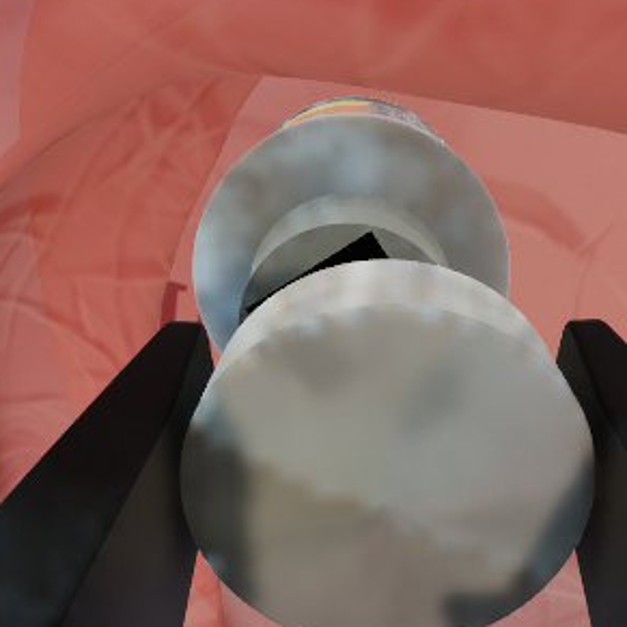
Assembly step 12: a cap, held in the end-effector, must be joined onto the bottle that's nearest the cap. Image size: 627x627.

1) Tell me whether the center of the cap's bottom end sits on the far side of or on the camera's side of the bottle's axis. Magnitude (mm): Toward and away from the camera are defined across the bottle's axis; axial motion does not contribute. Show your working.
Leading end at (386, 431), bottle at (347, 331)
Gap along the axis ≈ 25.5 mm
Pushed straight on, it lands at (381, 345)
Its miss has a component of 14.2 px away from the camera
Scale that way ≈ 6.57 px/mm
Offset = 14.2 / 6.57 = 2.2 mm
Final answer: Far side, 2.2 mm
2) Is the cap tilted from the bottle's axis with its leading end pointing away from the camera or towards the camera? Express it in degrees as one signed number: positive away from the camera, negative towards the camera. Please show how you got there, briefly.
Leading end at (386, 431)
10 mm back along its center line: (388, 480)
If it were straight, that would be at (388, 480)
The difference has a component of 0.0 px away from the camera
At about 8.48 px/mm, that's 0.0 / 8.48 = 0.0 mm
Its back end leans asin(0.0 / 10) = 0° that way
Final answer: 0
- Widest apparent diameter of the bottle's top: 220 px
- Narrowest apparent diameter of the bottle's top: 202 px
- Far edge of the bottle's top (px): (348, 429)
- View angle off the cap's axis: 29 degrees
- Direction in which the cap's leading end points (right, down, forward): [-0.02, -0.20, 0.98]
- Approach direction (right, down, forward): [-0.03, -0.20, 0.98]
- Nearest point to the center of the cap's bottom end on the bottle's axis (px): (342, 414)
